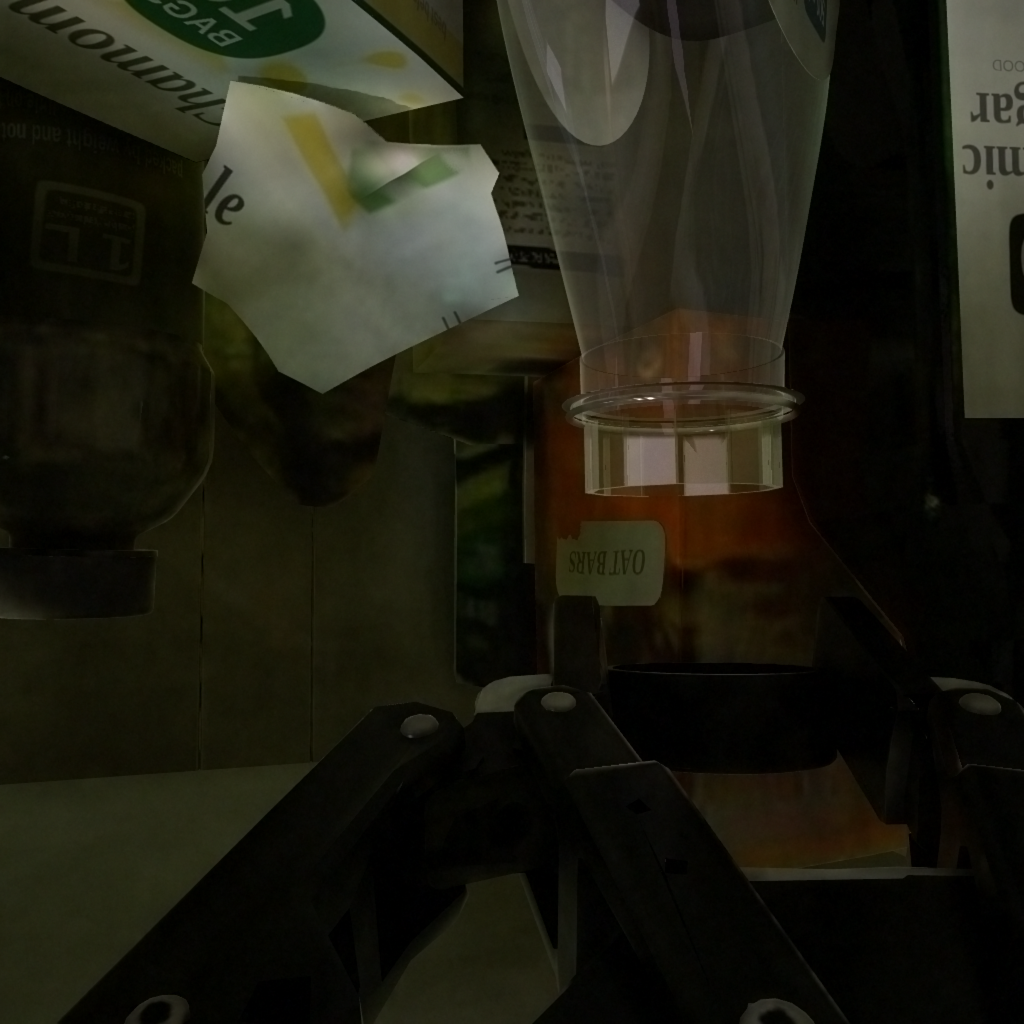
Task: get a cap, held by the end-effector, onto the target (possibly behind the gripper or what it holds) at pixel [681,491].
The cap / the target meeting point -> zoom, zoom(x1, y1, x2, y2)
zoom(580, 400, 960, 780)
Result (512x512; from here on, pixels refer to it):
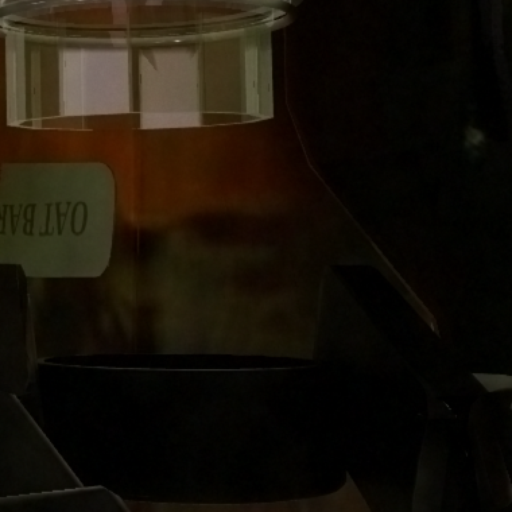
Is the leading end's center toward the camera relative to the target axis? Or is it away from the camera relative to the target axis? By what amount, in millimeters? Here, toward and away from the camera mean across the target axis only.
Hard to tell from this view: probably between 2.0 mm toward and 9.0 mm away. A closer look or another angle would help.
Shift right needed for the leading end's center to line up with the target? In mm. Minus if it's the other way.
-5.0
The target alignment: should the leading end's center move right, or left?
left
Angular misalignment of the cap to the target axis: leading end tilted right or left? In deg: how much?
left, 2 deg
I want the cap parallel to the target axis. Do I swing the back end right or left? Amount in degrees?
left, 2 deg
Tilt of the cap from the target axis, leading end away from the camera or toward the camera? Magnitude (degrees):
away, 3 deg
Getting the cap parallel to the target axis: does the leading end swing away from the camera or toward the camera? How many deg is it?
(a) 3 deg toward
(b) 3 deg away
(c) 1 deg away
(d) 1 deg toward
a
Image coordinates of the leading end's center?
(178, 358)
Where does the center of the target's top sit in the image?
(136, 123)
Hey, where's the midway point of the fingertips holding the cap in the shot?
(165, 330)
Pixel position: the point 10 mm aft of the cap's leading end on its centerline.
(181, 437)
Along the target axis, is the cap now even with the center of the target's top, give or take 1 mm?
no
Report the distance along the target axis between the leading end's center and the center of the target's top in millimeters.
30.2 mm
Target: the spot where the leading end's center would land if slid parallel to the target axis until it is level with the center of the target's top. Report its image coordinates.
(175, 124)
